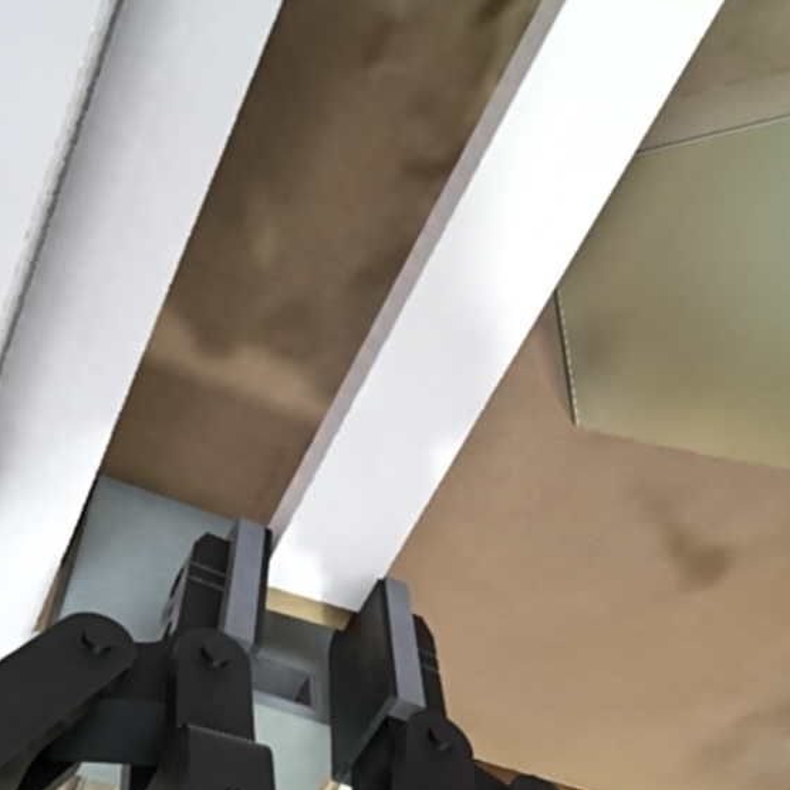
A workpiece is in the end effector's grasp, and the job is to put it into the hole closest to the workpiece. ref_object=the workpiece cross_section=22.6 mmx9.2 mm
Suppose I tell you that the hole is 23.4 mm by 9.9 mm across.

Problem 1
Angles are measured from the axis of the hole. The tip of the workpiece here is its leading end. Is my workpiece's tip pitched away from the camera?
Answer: No.
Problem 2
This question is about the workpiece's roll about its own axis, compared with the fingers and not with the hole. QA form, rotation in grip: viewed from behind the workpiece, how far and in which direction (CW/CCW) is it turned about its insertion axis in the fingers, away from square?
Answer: 8° CCW
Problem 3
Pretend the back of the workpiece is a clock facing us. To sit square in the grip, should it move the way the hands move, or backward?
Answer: It should move the way the hands move, 8°.
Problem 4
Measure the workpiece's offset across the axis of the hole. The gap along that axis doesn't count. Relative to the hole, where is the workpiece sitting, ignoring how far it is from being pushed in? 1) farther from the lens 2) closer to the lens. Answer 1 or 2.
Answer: 1
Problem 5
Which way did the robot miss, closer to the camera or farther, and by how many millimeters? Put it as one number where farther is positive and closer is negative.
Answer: +2 mm
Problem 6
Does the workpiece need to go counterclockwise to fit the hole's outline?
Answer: No
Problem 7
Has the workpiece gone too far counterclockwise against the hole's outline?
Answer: Yes
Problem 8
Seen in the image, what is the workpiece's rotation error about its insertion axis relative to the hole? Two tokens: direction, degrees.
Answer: anticlockwise 6
